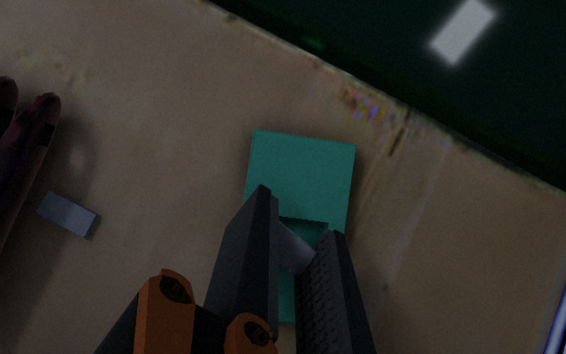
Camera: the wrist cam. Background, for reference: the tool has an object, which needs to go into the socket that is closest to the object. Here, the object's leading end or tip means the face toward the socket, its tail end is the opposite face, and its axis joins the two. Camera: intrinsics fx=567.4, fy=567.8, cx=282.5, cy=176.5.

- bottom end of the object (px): (277, 238)
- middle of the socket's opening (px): (299, 233)
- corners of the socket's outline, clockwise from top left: (274, 215), (328, 222), (324, 251), (270, 244)
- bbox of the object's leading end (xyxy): [245, 209, 308, 266]
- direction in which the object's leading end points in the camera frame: [-0.24, -0.15, 0.96]
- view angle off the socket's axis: 8.9°
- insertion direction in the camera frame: [-0.10, 0.02, 0.99]
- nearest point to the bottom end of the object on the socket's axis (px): (307, 238)
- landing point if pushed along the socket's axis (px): (272, 233)
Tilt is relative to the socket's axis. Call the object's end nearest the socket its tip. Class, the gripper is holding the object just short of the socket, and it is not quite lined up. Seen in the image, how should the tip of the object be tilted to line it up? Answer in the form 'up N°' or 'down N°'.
down 9.5°
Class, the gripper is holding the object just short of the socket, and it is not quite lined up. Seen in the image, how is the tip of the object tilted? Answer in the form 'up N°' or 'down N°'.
up 9.5°
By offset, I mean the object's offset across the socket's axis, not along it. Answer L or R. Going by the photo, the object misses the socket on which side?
L
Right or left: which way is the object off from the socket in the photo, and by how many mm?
Left, 10 mm
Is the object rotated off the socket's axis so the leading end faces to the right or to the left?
left
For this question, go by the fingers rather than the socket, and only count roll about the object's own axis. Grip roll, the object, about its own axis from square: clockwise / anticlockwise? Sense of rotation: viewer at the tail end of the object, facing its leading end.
clockwise
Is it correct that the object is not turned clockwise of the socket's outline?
No
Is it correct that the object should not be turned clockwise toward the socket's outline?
Yes
